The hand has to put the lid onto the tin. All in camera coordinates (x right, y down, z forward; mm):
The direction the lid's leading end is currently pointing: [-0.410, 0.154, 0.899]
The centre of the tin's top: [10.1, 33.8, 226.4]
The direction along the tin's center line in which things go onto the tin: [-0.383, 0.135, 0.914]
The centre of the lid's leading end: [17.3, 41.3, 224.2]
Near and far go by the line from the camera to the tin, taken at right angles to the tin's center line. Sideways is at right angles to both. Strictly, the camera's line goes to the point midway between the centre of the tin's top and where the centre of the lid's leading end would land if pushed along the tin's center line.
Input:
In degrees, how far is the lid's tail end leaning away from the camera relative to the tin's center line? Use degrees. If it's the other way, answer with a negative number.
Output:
1.7
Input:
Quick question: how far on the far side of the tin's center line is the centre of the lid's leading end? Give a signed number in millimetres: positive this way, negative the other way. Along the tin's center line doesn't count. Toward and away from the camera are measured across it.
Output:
6.5
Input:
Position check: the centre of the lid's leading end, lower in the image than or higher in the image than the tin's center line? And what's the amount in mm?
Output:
Lower, 7.4 mm
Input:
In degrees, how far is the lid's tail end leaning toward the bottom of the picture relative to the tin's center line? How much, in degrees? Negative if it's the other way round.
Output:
-1.3
